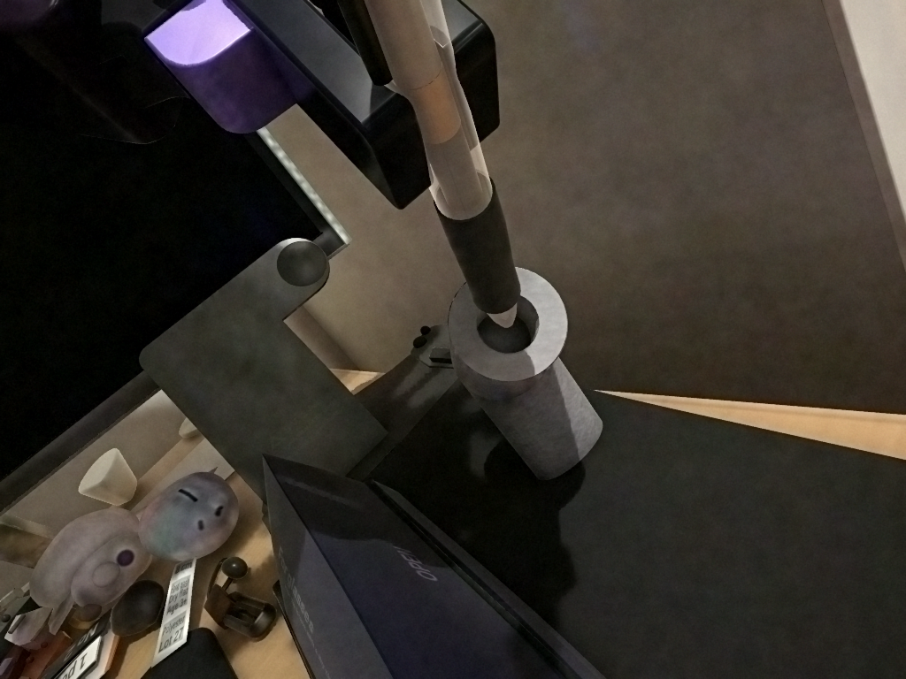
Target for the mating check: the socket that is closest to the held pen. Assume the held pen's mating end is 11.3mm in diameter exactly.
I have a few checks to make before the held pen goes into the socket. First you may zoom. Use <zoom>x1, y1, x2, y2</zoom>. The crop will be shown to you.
<zoom>440, 240, 590, 390</zoom>
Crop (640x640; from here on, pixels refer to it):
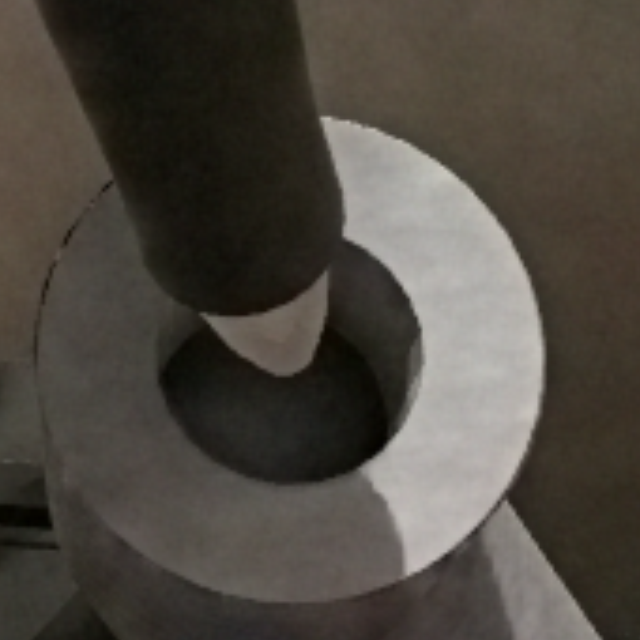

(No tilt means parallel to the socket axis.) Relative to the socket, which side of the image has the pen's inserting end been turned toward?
Right

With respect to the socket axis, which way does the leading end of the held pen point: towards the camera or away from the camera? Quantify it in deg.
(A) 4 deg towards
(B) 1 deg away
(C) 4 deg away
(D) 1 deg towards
A

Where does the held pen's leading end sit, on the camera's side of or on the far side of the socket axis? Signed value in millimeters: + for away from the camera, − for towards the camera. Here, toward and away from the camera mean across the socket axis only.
-0.4
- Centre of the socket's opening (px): (289, 353)
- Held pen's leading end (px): (285, 348)
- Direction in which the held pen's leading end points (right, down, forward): [0.23, 0.35, 0.91]
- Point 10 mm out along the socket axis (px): (302, 309)
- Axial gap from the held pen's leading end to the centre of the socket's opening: 2.3 mm
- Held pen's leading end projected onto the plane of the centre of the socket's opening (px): (282, 357)
